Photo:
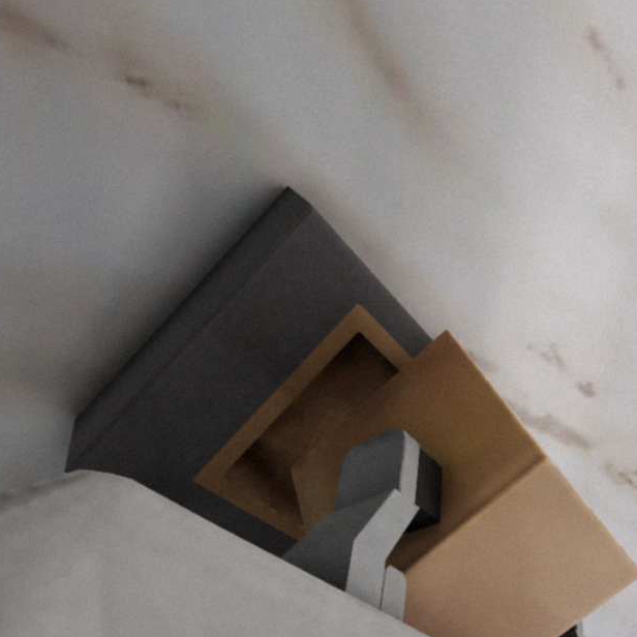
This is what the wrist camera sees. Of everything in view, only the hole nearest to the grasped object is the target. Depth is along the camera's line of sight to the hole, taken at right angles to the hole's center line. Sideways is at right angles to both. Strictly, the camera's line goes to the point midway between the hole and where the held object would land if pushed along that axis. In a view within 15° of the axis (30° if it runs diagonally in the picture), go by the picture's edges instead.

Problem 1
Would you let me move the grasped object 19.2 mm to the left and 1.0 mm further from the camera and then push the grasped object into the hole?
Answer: Not yet. Swing the grasped object's rear end 5° to the right and 2° nearer to the camera, pivoting on its leading end. Then make that move, and guide it straight in.
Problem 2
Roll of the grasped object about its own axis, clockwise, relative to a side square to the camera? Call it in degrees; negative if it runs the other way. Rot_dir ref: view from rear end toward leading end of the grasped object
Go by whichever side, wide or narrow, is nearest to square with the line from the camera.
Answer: -16
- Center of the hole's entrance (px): (360, 461)
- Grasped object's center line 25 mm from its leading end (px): (454, 509)
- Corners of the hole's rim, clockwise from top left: (359, 331), (477, 447), (361, 560), (217, 477)
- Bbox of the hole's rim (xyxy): [217, 331, 477, 560]
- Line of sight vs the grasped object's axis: 39°
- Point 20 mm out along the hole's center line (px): (377, 492)
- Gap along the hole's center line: 20.9 mm
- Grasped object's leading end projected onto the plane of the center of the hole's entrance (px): (407, 429)
